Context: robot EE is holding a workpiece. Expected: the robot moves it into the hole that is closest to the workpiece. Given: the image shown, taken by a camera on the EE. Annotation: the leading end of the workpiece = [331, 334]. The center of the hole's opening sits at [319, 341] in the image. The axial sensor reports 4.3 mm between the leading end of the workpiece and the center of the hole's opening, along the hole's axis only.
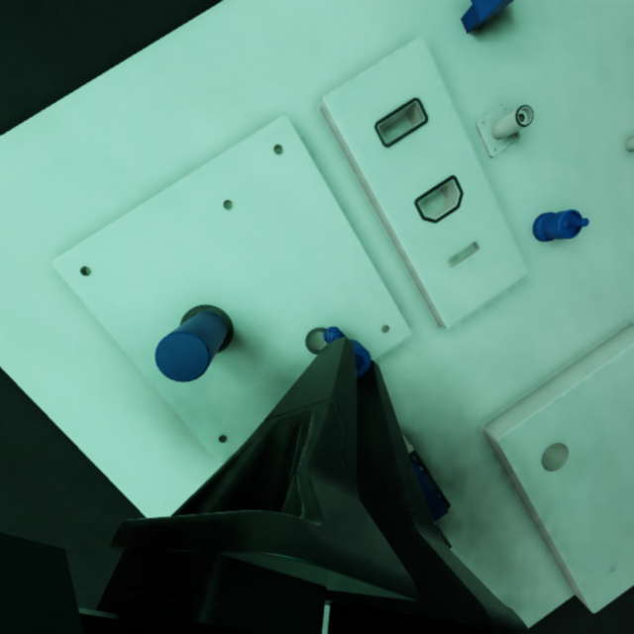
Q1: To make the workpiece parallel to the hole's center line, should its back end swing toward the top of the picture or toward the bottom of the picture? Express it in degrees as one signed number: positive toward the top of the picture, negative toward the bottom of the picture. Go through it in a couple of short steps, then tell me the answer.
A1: Leading end at [331, 334]
10 mm back along its center line: [339, 343]
If it were straight, that would be at [336, 339]
The difference has a component of 3.8 px toward the bottom of the picture
At about 2.35 px/mm, that's 3.8 / 2.35 = 1.6 mm
Its back end leans asin(1.6 / 10) = 9° that way, so its leading end points toward the top of the picture
So: 9

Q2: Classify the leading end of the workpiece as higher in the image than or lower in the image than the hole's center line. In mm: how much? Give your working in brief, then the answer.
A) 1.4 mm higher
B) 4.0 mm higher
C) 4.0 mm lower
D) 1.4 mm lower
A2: Leading end at [331, 334], hole at [319, 341]
Gap along the axis ≈ 4.3 mm
Pushed straight in, it lands at [329, 332]
Its miss has a component of 8.5 px toward the top of the picture
Scale that way ≈ 2.14 px/mm
Offset = 8.5 / 2.14 = 4.0 mm
So: B
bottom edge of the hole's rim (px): [319, 350]
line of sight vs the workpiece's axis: 28°
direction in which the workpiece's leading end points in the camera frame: [-0.26, -0.32, 0.91]
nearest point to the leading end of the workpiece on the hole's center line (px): [320, 343]
